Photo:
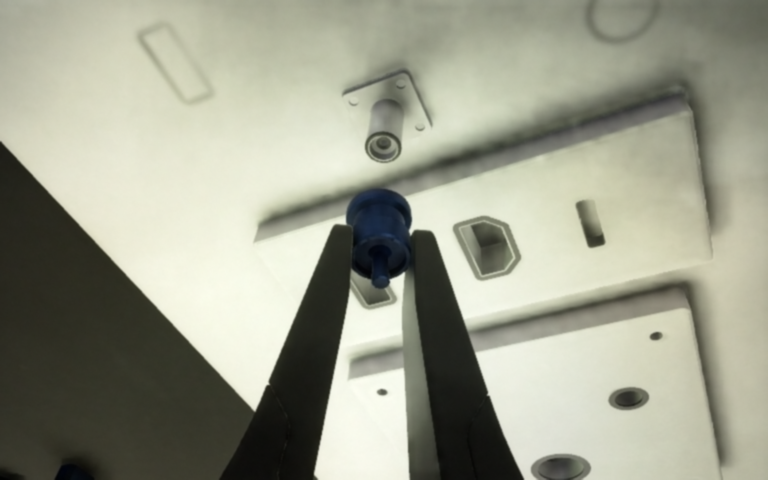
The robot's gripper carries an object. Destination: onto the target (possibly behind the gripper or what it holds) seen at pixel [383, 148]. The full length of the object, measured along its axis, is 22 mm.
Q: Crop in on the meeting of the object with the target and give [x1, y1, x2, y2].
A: [270, 110, 470, 310]
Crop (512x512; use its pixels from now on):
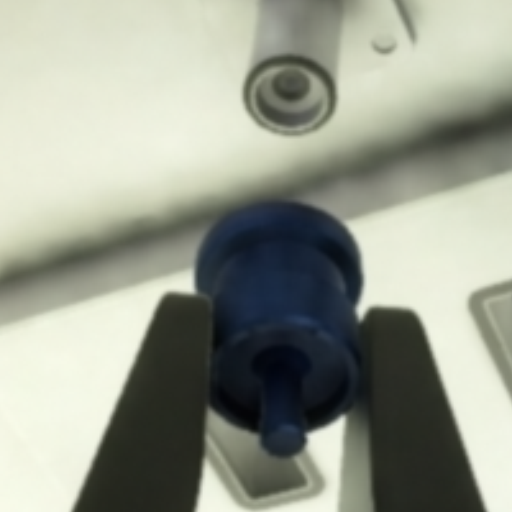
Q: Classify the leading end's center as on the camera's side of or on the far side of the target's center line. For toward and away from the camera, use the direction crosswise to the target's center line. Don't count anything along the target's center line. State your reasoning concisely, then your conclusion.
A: Leading end at x=278, y=264, target at x=289, y=99
Gap along the axis ≈ 12.7 mm
Pushed straight on, it lands at x=288, y=178
Its miss has a component of 78.5 px away from the camera
Scale that way ≈ 9.15 px/mm
Offset = 78.5 / 9.15 = 8.6 mm
Answer: far side
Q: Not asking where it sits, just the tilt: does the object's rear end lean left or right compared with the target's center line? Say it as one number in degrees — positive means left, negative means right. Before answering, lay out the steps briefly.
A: Leading end at x=278, y=264
20 mm back along its center line: x=282, y=427
If it were straight, that would be at x=259, y=426
The difference has a component of 23.3 px right
At about 12.95 px/mm, that's 23.3 / 12.95 = 1.8 mm
Its rear end leans asin(1.8 / 20) = 5° that way, so its leading end points left
Answer: -5
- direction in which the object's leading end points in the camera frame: [-0.02, -0.66, 0.75]
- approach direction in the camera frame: [0.07, -0.66, 0.75]
